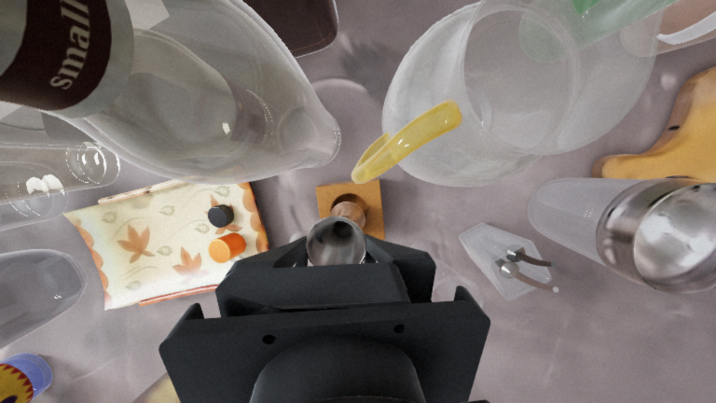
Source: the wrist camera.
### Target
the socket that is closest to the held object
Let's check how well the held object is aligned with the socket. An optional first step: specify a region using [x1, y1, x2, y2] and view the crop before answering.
[290, 180, 390, 280]
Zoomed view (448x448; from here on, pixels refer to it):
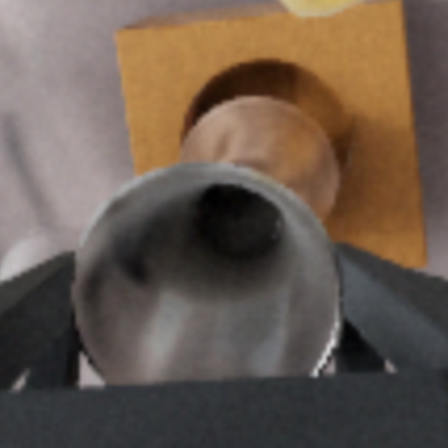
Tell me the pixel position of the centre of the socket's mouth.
[266, 144]
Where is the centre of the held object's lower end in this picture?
[257, 175]
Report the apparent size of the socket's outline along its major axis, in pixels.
173
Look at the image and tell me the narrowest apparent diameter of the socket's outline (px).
166
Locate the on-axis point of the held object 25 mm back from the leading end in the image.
[247, 200]
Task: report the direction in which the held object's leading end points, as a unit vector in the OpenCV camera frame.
[0.04, -0.14, 0.99]
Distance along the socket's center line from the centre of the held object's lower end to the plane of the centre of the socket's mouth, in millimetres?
Can't tell exactly when looking along the axis: roughly 0 to 15 mm. A side view would settle it.
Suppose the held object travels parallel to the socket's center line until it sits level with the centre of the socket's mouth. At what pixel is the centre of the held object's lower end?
[261, 165]
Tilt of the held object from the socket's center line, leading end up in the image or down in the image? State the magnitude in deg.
2° down
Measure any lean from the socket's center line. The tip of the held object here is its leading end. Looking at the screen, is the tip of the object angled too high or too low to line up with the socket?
Too low
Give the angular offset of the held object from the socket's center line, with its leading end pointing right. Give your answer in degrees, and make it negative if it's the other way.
0
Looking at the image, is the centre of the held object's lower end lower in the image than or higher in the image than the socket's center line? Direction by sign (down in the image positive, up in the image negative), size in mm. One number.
5.5
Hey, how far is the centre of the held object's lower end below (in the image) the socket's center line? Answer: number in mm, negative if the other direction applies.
5.5
